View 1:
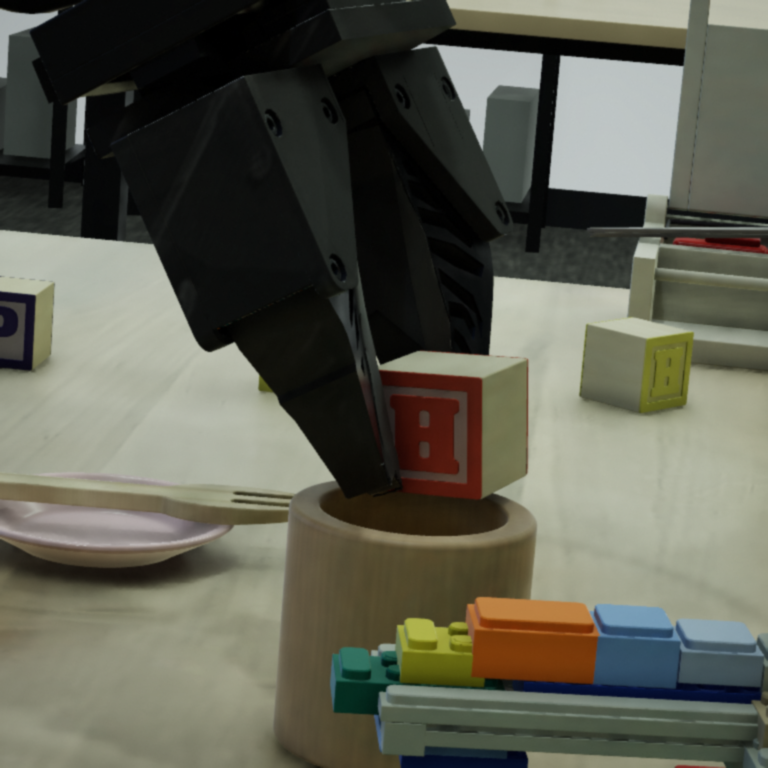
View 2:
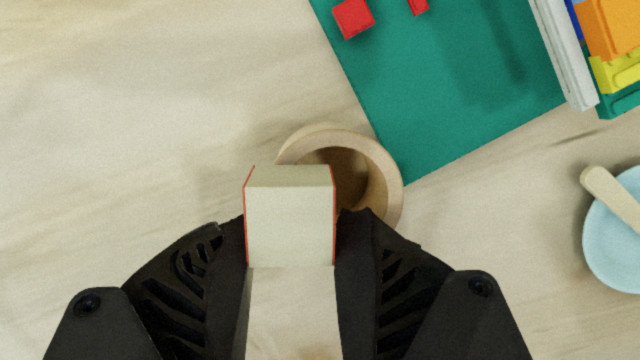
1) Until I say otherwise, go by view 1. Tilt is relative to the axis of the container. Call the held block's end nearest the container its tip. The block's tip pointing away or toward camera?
toward
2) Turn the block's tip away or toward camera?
away
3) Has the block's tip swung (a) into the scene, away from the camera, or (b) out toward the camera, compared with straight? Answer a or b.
b
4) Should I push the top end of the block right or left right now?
Right
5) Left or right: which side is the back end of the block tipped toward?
Left
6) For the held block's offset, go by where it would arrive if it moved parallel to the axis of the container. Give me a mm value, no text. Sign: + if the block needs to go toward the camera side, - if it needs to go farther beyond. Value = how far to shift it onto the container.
16
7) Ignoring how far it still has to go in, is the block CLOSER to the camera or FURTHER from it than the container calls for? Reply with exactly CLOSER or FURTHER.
FURTHER
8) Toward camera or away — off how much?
16 mm away from the camera.
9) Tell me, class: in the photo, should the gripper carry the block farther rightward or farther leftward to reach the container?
It should carry it farther leftward.
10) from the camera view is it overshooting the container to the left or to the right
to the right
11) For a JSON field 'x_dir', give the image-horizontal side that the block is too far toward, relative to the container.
right
